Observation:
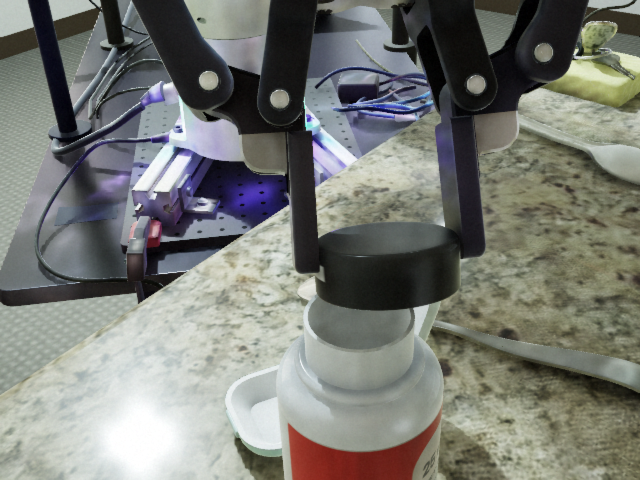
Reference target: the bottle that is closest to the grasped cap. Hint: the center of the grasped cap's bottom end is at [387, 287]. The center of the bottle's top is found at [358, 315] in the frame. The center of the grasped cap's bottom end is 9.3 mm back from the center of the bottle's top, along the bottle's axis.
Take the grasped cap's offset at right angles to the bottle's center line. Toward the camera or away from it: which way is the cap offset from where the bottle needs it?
Away

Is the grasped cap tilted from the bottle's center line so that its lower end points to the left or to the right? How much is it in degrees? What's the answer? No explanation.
right, 4 degrees

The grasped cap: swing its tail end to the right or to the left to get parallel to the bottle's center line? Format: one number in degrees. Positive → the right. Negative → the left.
4

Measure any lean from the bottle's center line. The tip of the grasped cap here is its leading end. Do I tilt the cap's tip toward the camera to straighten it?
No.

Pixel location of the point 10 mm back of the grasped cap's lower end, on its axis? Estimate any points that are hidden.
[385, 252]

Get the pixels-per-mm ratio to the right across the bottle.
3.5

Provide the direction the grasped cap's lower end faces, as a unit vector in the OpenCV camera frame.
[0.08, 0.97, 0.24]

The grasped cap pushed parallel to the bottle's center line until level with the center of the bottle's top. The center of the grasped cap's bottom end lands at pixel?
[387, 313]

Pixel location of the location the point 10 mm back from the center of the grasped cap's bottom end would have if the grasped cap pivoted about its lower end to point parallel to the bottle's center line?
[388, 257]
